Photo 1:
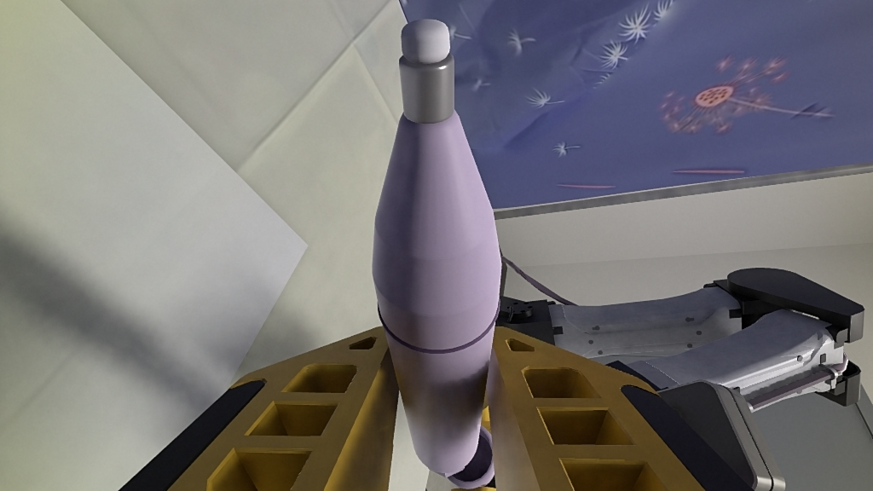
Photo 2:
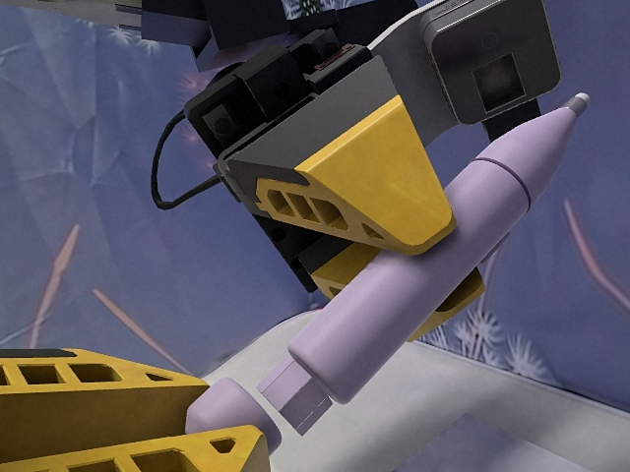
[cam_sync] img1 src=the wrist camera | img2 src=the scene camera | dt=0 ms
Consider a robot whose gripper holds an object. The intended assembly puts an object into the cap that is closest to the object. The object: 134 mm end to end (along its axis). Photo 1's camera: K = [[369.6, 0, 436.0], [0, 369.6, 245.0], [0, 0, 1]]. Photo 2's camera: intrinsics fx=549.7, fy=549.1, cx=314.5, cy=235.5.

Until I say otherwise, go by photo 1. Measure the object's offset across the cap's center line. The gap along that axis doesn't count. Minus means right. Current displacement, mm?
7.0 mm
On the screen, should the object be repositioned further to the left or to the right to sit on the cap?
It should be repositioned further to the right.
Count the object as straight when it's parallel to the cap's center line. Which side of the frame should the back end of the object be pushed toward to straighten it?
Left
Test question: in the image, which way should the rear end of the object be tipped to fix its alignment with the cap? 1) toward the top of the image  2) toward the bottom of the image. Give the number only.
2
